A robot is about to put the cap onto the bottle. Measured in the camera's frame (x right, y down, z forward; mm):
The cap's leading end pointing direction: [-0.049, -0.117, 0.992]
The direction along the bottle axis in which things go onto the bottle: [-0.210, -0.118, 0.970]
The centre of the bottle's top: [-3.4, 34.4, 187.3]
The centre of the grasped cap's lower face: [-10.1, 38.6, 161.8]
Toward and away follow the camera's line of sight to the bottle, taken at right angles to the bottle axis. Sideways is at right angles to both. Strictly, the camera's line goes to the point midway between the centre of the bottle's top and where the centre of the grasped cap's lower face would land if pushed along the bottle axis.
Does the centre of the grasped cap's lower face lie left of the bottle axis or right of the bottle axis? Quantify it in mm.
left, 11.1 mm

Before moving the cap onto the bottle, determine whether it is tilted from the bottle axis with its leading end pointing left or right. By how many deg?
right, 8 degrees

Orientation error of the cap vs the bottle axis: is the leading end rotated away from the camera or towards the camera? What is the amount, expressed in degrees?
away, 4 degrees
